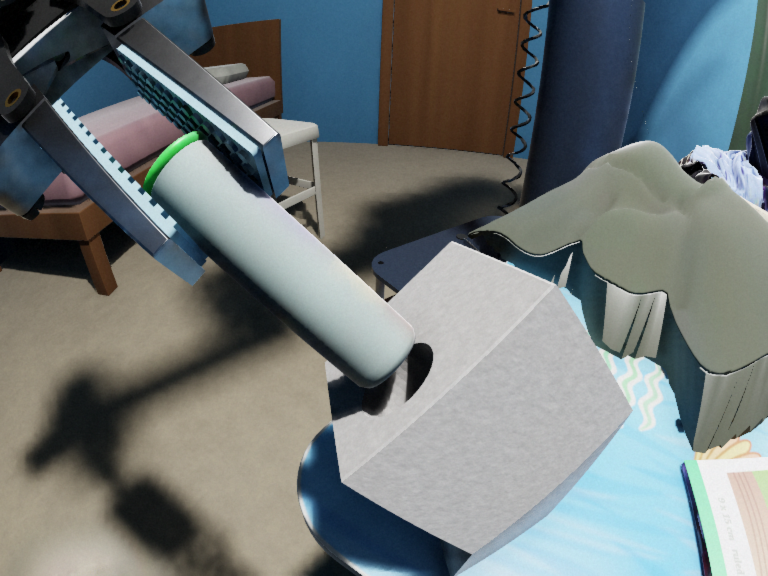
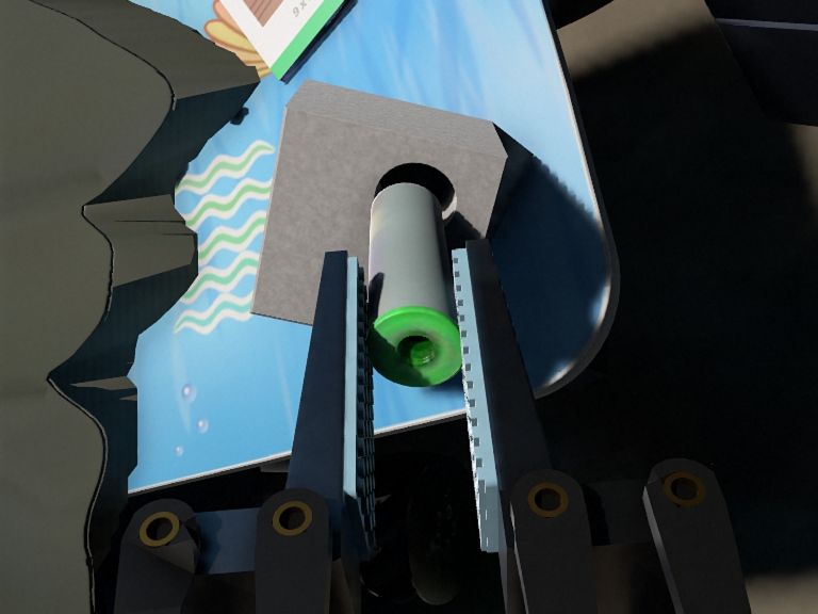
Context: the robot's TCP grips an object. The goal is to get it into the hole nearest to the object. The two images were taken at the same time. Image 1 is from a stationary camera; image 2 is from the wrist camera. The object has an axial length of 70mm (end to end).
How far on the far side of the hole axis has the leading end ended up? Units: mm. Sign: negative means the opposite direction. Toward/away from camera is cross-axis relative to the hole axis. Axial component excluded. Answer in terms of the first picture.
1.9
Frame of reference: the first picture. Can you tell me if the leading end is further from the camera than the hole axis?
Yes
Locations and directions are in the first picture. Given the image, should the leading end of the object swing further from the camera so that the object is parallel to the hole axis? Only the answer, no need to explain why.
Yes
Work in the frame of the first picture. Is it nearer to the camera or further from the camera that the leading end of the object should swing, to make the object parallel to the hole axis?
Further
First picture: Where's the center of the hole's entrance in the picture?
(396, 379)
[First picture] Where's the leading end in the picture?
(390, 360)
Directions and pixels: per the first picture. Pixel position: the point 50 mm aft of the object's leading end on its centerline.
(231, 217)
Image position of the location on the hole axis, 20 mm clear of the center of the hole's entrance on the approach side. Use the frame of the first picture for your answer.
(336, 325)
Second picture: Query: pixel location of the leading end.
(406, 210)
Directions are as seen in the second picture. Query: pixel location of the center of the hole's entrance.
(415, 200)
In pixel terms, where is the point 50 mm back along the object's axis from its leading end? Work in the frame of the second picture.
(410, 305)
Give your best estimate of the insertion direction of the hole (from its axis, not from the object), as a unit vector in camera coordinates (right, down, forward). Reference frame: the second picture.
[0.00, -0.38, 0.92]
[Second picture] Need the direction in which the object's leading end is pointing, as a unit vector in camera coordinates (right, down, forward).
[-0.02, -0.51, 0.86]
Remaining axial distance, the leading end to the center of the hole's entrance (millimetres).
3.7 mm
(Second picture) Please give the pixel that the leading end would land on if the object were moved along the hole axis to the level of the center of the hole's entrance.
(406, 207)
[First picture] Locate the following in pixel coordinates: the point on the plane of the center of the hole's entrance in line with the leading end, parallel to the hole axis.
(400, 369)
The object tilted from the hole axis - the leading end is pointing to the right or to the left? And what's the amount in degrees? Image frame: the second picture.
Left, 1°
